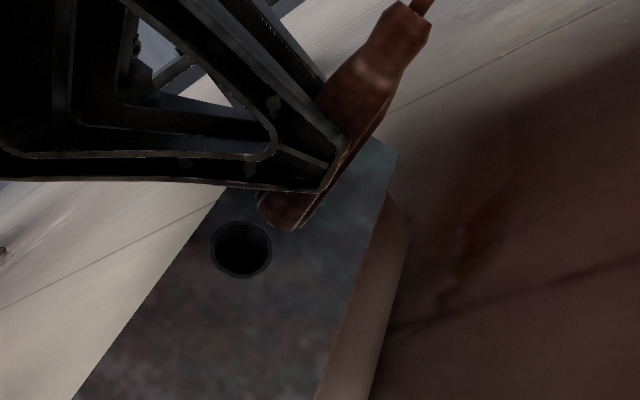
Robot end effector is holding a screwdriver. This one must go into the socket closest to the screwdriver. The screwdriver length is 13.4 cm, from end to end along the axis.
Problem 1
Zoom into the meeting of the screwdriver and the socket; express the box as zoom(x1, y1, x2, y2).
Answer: zoom(110, 0, 410, 300)
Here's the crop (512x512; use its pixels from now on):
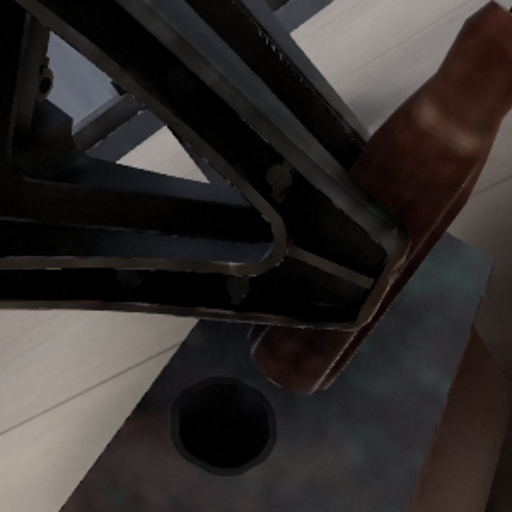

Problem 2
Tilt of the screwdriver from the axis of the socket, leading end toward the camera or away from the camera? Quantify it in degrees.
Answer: 20° toward

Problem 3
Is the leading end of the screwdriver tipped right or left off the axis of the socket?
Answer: Left

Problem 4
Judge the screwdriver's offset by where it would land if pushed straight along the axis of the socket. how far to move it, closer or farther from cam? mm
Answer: closer, 5 mm

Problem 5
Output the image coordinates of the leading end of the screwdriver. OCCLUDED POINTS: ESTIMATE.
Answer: x=283, y=367

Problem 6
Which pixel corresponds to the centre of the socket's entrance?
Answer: x=225, y=424

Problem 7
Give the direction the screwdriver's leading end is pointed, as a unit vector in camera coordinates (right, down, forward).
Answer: [-0.52, 0.69, 0.51]

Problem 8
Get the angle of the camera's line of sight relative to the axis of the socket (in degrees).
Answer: 27

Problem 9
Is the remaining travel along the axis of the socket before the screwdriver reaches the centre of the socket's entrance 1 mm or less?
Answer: No

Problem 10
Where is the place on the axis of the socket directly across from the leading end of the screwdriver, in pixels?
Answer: x=246, y=378

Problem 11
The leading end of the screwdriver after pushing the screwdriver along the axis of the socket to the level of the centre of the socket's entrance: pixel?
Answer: x=259, y=413

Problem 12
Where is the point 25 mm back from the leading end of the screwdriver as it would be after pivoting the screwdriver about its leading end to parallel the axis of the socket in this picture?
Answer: x=339, y=265
